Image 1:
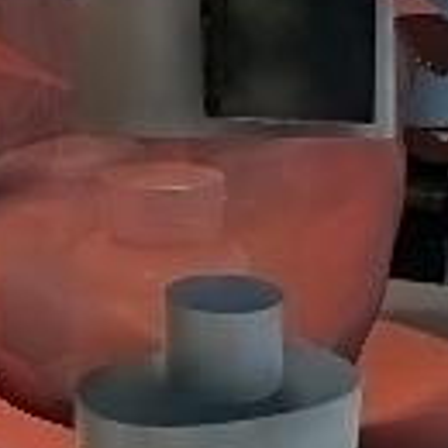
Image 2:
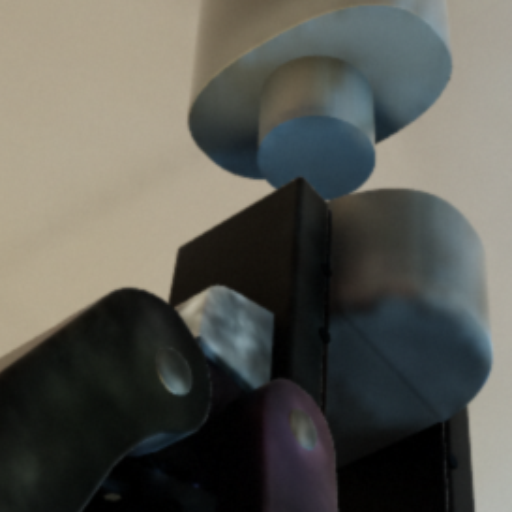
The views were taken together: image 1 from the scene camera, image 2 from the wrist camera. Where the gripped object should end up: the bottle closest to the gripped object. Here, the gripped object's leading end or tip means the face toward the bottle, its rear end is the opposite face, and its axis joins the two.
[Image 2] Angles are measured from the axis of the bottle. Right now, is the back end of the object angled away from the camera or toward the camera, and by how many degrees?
Toward the camera, 8.0 degrees
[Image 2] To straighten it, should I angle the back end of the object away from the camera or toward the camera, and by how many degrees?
Away from the camera, 8.0 degrees
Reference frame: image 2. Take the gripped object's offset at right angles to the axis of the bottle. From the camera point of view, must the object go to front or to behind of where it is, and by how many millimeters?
To front, 2.1 mm
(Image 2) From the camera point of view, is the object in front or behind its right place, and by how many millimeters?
Behind, 2.1 mm
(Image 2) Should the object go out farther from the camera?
No
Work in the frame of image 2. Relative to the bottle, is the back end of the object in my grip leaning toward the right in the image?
No
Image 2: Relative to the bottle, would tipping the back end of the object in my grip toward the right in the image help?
Yes
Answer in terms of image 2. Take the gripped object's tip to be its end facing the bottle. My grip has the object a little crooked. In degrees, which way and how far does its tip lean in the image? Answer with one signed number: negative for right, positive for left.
-2.9°
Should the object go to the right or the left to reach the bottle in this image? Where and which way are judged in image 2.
The left
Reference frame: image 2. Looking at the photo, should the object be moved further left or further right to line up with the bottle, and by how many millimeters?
Further left, 1.9 mm
